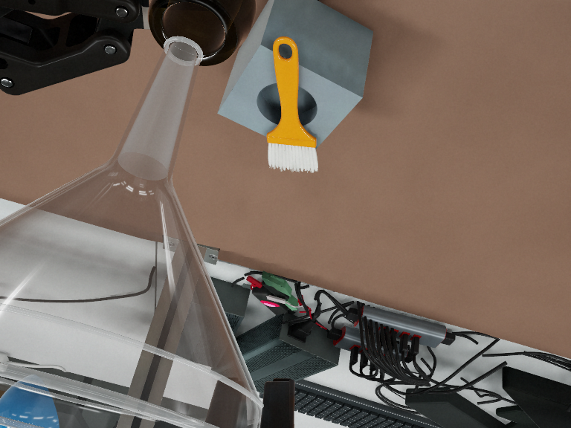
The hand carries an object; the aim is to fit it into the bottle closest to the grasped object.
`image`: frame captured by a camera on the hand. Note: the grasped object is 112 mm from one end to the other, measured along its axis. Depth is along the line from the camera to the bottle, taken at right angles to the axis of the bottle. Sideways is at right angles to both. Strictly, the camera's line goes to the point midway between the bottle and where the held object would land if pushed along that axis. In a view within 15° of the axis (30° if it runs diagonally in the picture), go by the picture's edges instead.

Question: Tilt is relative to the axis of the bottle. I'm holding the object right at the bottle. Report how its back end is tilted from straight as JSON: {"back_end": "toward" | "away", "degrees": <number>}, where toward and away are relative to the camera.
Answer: {"back_end": "away", "degrees": 7}
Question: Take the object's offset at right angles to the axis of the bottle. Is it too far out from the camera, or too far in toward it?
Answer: Too far out from the camera, 3.1 mm.
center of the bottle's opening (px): [192, 31]
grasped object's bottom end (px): [184, 49]
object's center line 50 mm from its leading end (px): [134, 189]
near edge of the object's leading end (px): [189, 37]
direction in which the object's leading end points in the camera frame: [0.20, -0.87, 0.46]
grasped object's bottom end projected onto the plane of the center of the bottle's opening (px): [189, 37]
